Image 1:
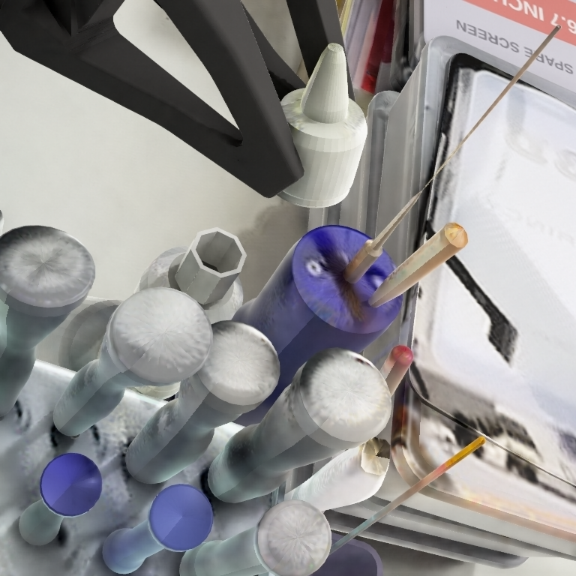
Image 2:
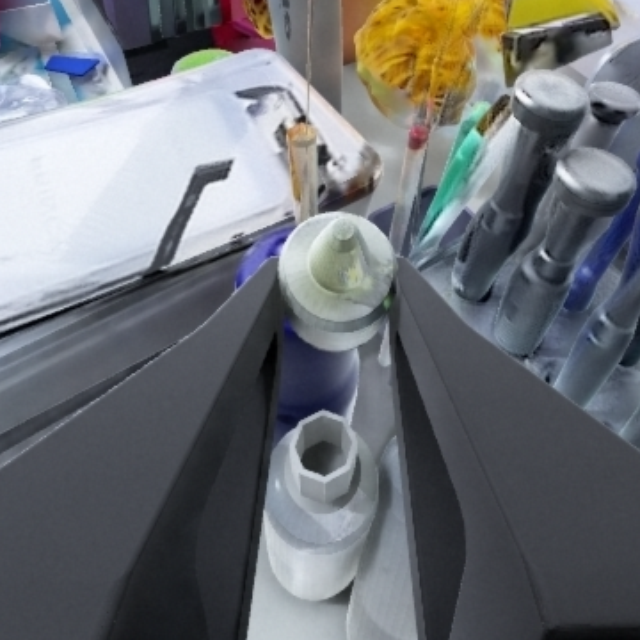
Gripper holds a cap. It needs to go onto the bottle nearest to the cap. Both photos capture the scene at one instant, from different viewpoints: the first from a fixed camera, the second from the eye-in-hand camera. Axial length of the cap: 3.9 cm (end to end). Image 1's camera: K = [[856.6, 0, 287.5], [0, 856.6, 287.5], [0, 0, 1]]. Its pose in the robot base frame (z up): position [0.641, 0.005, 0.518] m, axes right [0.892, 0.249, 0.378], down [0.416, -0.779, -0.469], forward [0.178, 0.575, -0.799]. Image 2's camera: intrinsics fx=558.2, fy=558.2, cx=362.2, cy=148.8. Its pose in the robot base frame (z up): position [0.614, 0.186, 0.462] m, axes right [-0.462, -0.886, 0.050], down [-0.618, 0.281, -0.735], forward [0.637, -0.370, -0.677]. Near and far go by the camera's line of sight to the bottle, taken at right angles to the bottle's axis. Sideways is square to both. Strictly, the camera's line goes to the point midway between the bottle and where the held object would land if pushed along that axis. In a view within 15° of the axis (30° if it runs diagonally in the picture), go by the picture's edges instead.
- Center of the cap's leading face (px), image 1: [307, 178]
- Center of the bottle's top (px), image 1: [219, 251]
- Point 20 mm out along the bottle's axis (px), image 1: [240, 217]
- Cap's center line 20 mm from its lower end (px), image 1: [322, 116]
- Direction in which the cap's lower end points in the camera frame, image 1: [-0.17, 0.65, 0.74]
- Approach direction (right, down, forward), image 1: [-0.38, 0.47, 0.80]
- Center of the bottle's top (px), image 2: [323, 444]
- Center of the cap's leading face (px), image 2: [334, 298]
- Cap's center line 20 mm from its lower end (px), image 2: [336, 266]
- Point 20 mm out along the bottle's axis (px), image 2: [323, 413]
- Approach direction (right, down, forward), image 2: [-0.05, 0.73, 0.68]
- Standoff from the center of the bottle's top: 54.5 mm
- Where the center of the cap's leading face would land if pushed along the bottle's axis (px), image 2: [331, 405]
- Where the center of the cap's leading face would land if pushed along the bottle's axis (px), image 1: [237, 278]
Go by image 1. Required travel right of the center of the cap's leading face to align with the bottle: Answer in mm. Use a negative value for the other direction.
-9.3
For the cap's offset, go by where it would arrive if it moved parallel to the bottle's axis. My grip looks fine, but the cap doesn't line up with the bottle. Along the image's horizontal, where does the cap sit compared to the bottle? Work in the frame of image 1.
To the right of it.
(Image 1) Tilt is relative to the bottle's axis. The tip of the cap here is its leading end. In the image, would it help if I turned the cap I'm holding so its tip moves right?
No
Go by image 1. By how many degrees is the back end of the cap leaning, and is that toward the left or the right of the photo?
16°, toward the left.
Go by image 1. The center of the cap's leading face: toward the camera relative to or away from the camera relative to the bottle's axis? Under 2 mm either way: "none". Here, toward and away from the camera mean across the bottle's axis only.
Toward
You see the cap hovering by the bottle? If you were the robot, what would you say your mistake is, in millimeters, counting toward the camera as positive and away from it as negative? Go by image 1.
+4.8 mm
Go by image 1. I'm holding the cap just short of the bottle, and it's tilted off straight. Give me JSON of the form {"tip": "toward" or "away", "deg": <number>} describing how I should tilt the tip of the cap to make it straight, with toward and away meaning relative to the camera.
{"tip": "away", "deg": 4}
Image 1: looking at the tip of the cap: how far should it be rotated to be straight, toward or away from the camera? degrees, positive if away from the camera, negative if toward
+4°
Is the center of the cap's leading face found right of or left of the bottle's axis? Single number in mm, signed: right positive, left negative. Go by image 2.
2.1
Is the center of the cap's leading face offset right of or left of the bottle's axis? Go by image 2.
Right
